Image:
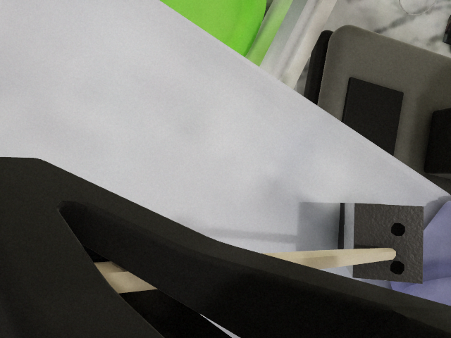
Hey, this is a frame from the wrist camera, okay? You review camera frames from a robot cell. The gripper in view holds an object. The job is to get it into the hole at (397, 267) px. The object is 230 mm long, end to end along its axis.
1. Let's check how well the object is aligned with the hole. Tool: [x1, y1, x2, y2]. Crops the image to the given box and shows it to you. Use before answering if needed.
[350, 210, 450, 310]
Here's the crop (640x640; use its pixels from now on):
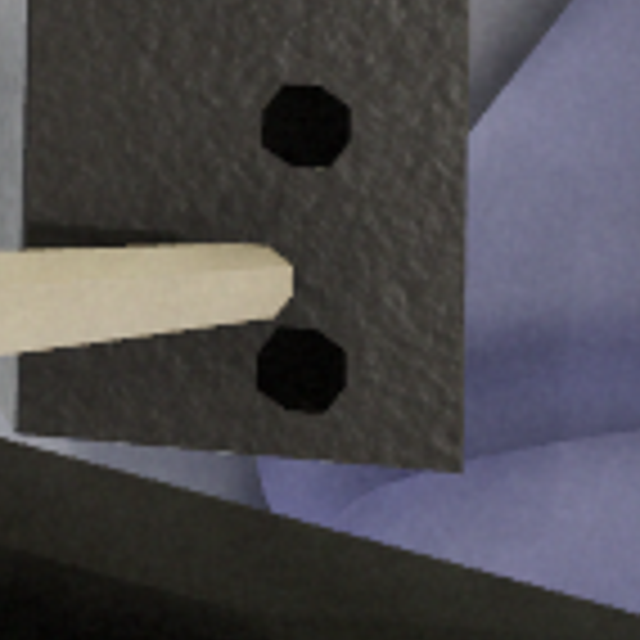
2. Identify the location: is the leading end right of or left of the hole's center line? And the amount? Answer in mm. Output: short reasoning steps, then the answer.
Leading end at (258, 279), hole at (301, 369)
Gap along the axis ≈ 7.3 mm
Pushed straight in, it lands at (240, 269)
Its miss has a component of 56.9 px left
Scale that way ≈ 12.44 px/mm
Offset = 56.9 / 12.44 = 4.6 mm
=> 4.6 mm left
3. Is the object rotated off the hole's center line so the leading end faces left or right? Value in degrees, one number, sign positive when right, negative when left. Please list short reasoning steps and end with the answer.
Leading end at (258, 279)
50 mm back along its center line: (91, 293)
If it were straight, that would be at (418, 375)
The difference has a component of 312.9 px left
At about 16.24 px/mm, that's 312.9 / 16.24 = 19.3 mm
Its rear end leans asin(19.3 / 50) = 23° that way, so its leading end points right
=> +23
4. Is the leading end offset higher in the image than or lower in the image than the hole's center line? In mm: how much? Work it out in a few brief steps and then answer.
Leading end at (258, 279), hole at (301, 369)
Gap along the axis ≈ 7.3 mm
Pushed straight in, it lands at (240, 269)
Its miss has a component of 98.9 px up in the image
Scale that way ≈ 11.89 px/mm
Offset = 98.9 / 11.89 = 8.3 mm
=> 8.3 mm higher
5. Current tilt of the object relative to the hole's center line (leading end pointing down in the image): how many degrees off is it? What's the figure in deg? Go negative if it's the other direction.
+5
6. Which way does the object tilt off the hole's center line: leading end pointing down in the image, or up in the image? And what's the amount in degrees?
5° down
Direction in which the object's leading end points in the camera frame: [0.56, 0.15, 0.81]
